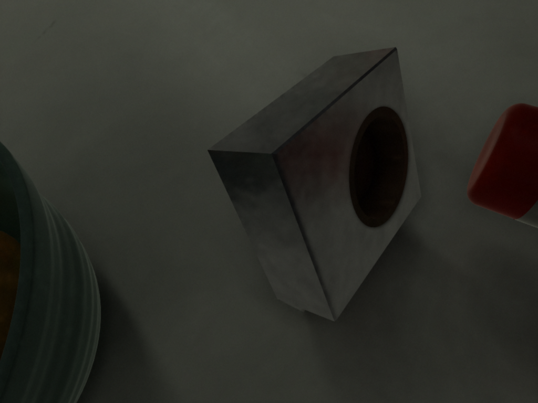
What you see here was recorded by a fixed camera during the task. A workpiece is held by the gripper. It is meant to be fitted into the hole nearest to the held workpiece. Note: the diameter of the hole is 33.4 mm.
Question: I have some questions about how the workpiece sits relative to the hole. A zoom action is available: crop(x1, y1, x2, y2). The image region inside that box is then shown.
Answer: crop(208, 0, 538, 330)
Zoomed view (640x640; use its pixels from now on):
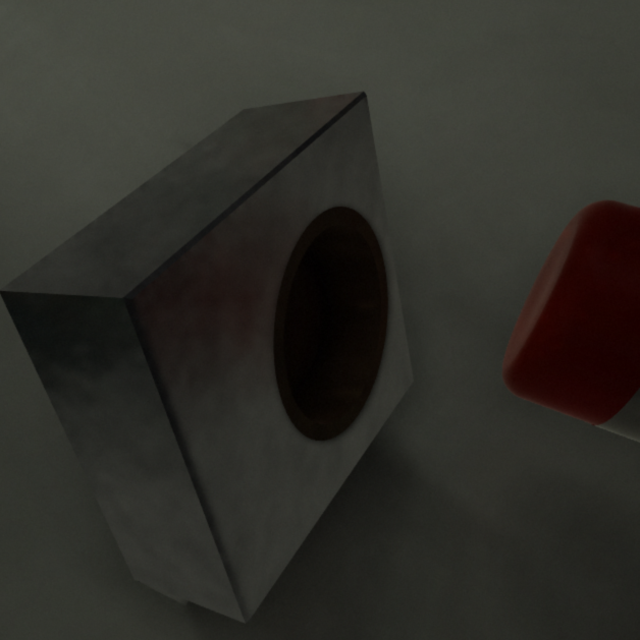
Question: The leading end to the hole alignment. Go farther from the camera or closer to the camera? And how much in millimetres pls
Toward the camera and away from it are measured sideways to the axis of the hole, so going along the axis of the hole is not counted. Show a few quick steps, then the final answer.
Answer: Leading end at (538, 294), hole at (336, 326)
Gap along the axis ≈ 26.7 mm
Pushed straight in, it lands at (374, 288)
Its miss has a component of 34.0 px farther from the camera
Scale that way ≈ 2.65 px/mm
Offset = 34.0 / 2.65 = 12.8 mm
Answer: 12.8 mm closer
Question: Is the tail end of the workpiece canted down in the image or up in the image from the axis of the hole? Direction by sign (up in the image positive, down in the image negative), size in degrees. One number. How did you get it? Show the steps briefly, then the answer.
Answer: Leading end at (538, 294)
10 mm back along its center line: (607, 316)
If it were straight, that would be at (613, 296)
The difference has a component of 19.5 px down in the image
At about 6.8 px/mm, that's 19.5 / 6.8 = 2.9 mm
Its tail end leans asin(2.9 / 10) = 17° that way, so its leading end points up in the image
Answer: -17
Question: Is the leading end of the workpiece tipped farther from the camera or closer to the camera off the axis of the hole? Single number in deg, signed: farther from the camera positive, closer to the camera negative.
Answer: -22
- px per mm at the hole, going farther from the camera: 2.8
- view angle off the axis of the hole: 63°
